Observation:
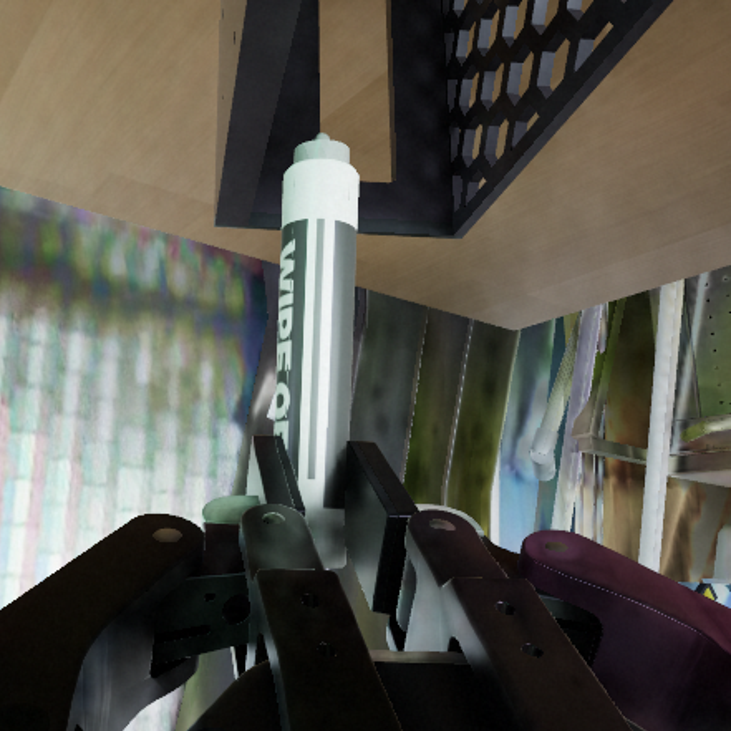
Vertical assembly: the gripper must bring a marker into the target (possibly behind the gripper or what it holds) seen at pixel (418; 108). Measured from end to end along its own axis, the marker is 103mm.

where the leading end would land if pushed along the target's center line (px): (322, 125)
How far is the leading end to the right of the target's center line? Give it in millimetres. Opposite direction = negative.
-22
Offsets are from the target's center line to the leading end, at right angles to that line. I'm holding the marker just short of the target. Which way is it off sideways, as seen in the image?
Left.
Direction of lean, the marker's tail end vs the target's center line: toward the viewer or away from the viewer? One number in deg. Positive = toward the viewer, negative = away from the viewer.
-8.6
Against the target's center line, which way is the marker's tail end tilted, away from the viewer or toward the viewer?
away
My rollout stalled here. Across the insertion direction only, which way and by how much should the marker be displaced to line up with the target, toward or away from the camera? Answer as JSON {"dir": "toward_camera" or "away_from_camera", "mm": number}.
{"dir": "toward_camera", "mm": 2}
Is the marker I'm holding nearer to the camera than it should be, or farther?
It's farther than it should be.
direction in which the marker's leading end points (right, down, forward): [0.05, -1.00, 0.08]
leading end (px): (322, 133)
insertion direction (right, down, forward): [0.03, -0.97, 0.23]
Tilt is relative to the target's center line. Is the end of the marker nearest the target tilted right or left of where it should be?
right
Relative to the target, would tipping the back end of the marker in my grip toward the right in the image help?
Yes
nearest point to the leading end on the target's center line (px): (418, 117)
